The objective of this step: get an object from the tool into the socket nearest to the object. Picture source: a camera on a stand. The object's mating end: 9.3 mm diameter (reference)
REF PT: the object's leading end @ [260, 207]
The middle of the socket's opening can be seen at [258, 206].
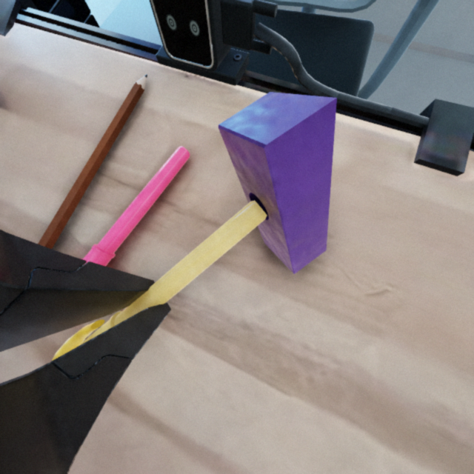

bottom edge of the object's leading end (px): [268, 216]
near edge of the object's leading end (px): [261, 208]
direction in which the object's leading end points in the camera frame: [0.76, -0.63, -0.17]
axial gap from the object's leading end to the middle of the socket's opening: 1.4 mm
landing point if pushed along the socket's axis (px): [263, 205]
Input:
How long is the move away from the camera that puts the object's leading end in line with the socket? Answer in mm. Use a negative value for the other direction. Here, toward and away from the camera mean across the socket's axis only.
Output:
6.5
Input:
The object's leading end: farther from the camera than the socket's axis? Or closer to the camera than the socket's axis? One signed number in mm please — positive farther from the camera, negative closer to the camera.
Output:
-6.5
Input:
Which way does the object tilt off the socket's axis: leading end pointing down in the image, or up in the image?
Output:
up
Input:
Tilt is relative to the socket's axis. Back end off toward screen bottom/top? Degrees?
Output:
Toward screen bottom, 5°
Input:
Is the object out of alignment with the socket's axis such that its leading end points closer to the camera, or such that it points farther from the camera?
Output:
closer
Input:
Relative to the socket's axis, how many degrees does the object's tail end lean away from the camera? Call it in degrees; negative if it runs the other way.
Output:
14
